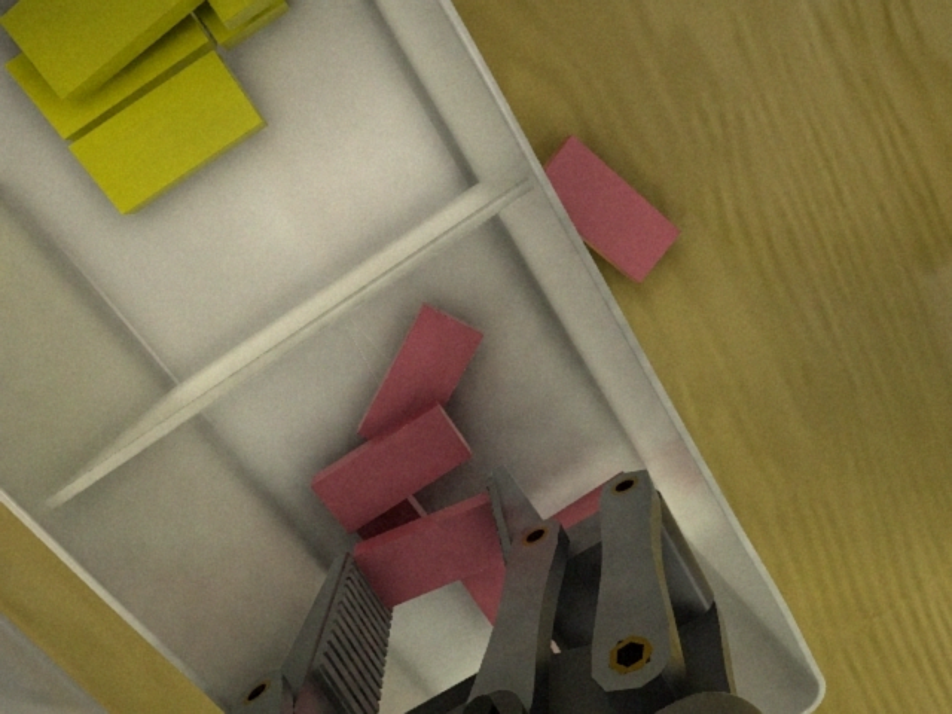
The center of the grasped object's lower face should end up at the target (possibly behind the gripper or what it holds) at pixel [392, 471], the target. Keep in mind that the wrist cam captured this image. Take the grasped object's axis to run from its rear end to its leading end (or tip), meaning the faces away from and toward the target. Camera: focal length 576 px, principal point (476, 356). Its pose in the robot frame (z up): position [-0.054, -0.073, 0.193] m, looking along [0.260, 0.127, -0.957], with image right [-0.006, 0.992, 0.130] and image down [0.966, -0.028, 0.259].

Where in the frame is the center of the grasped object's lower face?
(437, 543)

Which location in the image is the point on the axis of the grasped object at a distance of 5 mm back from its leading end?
(437, 551)

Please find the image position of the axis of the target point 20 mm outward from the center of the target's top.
(391, 505)

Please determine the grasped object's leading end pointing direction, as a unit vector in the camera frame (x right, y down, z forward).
[-0.09, -0.19, 0.98]

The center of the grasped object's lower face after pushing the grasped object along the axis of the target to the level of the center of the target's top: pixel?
(436, 536)

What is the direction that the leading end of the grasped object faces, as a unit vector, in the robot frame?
[0.07, 0.04, -1.00]

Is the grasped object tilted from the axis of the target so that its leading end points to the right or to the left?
right

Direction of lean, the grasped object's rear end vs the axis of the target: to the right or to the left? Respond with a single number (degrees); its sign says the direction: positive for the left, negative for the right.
2

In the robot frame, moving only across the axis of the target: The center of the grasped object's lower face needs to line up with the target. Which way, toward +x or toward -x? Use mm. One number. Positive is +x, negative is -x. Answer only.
-23.2

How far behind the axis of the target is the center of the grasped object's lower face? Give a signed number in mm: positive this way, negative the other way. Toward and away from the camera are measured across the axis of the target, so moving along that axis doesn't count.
23.6

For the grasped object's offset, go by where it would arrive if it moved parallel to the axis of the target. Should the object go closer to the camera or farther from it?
Closer

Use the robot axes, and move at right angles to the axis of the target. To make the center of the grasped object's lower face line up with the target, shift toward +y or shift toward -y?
-y

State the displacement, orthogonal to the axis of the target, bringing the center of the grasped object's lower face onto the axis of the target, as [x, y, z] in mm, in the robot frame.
[-23.2, -13.0, 0.0]

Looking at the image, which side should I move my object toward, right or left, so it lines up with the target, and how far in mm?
Left, 12.3 mm

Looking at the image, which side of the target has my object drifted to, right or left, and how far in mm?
Right, 12.3 mm

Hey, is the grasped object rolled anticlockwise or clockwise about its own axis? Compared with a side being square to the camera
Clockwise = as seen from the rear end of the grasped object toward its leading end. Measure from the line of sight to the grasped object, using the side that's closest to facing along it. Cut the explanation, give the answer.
anticlockwise

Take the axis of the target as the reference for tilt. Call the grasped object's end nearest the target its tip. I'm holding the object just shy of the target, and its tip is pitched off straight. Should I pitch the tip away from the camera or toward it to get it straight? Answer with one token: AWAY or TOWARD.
TOWARD

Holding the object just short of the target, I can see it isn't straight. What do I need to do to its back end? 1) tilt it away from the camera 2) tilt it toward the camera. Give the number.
1

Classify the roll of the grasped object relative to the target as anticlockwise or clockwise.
clockwise

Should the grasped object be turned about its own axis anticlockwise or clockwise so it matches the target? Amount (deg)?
11 degrees anticlockwise

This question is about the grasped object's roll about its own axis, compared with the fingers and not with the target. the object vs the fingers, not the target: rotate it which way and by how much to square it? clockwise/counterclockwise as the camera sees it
counterclockwise, 8°
